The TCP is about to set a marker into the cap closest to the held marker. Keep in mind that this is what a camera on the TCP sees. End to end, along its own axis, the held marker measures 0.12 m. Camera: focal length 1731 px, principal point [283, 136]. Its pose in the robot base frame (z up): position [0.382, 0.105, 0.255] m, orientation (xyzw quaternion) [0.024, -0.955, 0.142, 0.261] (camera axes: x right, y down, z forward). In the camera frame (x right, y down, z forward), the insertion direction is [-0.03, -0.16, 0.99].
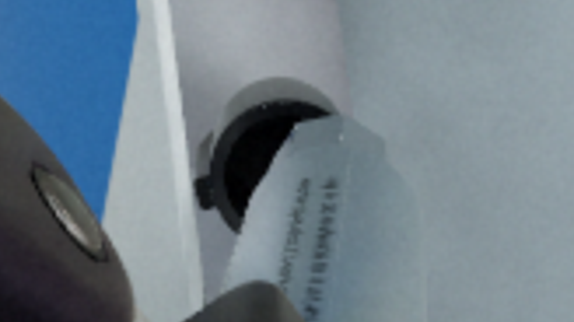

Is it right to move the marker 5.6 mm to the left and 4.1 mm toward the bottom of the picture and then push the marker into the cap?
Not yet. Tilt the marker's back end 6 degrees to the right and 5 degrees toward the top of the picture, pivoting on its leading end. Then make that move, and slide it straight in.
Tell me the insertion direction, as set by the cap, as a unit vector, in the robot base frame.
[-0.44, -0.43, -0.79]
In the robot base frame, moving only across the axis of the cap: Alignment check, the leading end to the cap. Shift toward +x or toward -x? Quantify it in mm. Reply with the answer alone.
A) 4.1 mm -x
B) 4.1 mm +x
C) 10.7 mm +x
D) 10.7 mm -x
B
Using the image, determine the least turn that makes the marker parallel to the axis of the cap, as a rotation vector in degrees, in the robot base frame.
[5, -5, 0]
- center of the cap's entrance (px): [285, 176]
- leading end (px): [333, 173]
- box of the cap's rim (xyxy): [224, 115, 347, 236]
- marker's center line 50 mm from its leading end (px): [311, 295]
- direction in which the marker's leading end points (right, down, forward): [0.07, -0.23, 0.97]
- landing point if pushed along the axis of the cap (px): [324, 148]
